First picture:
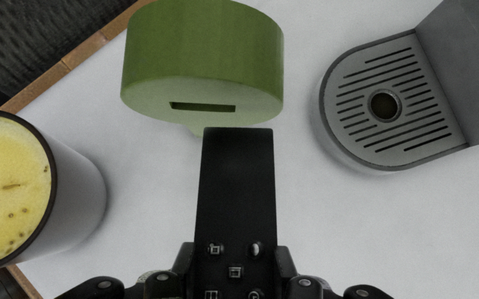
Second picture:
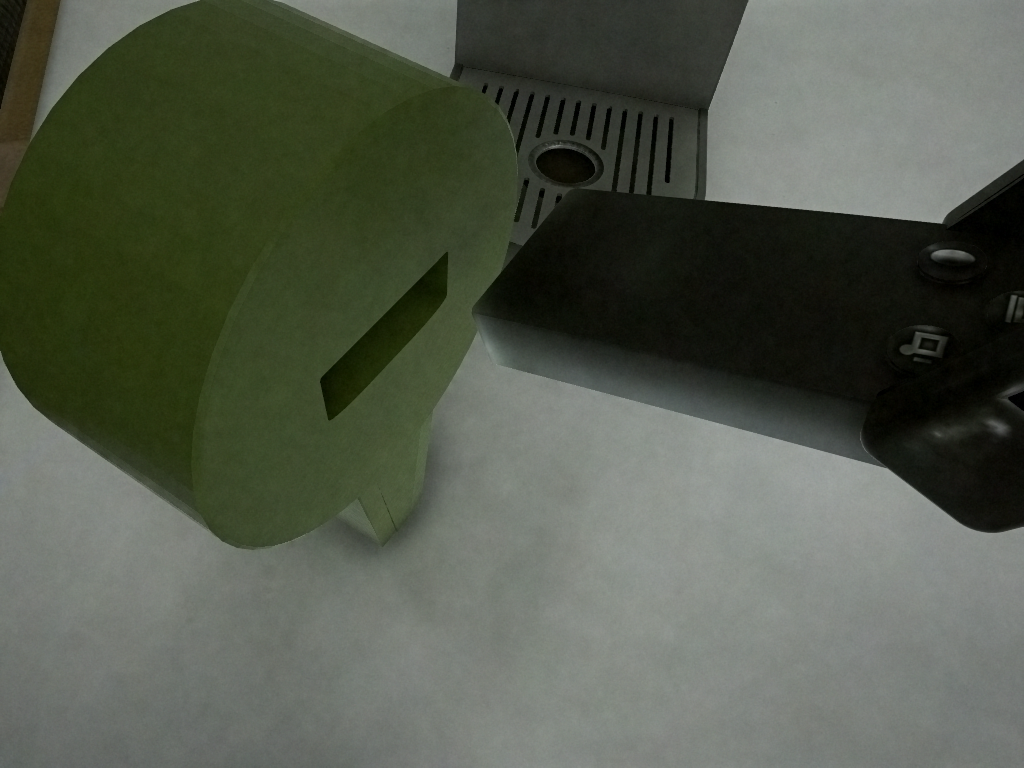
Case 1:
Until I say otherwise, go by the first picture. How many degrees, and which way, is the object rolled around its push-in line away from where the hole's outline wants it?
3° counterclockwise.

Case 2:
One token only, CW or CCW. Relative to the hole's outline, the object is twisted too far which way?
CCW

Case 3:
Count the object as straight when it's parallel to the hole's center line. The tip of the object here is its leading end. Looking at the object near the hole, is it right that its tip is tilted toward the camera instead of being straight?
No

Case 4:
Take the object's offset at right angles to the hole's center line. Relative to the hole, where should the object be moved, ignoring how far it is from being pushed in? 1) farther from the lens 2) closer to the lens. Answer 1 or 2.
1

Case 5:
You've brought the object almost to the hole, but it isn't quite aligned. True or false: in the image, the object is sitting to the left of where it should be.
False

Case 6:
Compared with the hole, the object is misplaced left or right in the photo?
Right
